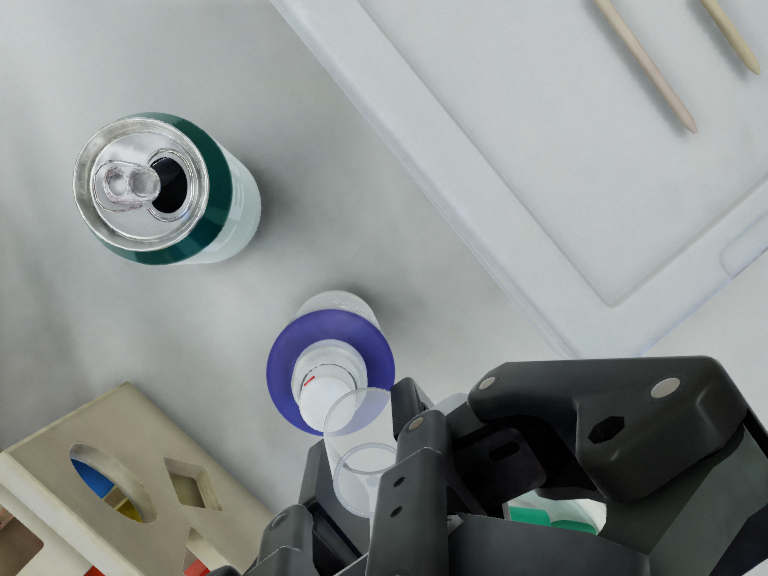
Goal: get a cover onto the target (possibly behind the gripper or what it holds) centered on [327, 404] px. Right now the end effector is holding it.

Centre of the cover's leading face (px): (369, 430)
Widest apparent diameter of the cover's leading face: 92 px
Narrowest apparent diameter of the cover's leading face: 87 px
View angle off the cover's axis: 22°
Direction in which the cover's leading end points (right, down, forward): [-0.05, -0.16, 0.99]
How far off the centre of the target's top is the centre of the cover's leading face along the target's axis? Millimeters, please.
Can't tell exactly when looking along the axis: about 2 to 24 mm. A look from the side would help.
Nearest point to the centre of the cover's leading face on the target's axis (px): (325, 420)
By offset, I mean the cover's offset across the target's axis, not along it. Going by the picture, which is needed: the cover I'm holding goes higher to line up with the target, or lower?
higher
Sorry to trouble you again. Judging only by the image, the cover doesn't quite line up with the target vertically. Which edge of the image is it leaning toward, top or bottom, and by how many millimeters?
Bottom, 3.3 mm
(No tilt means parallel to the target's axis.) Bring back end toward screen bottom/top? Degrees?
Toward screen top, 6°
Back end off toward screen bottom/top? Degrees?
Toward screen bottom, 6°
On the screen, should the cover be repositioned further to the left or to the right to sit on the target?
It should be repositioned further to the left.
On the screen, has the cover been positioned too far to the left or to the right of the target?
It has been positioned too far to the right.
